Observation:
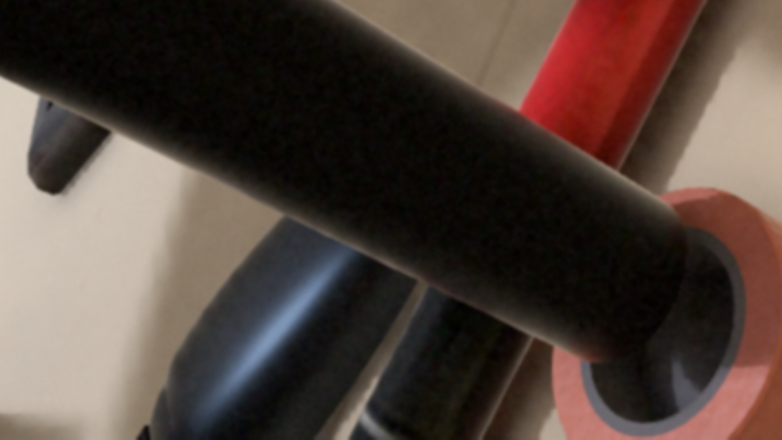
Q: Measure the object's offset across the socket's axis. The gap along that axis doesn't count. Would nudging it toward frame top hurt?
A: Yes

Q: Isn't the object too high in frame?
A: Yes

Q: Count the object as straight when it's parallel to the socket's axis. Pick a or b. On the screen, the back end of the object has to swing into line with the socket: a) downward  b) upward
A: a

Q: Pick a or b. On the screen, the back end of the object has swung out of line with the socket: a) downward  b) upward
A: b

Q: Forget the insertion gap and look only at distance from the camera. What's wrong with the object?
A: Too far from the camera.
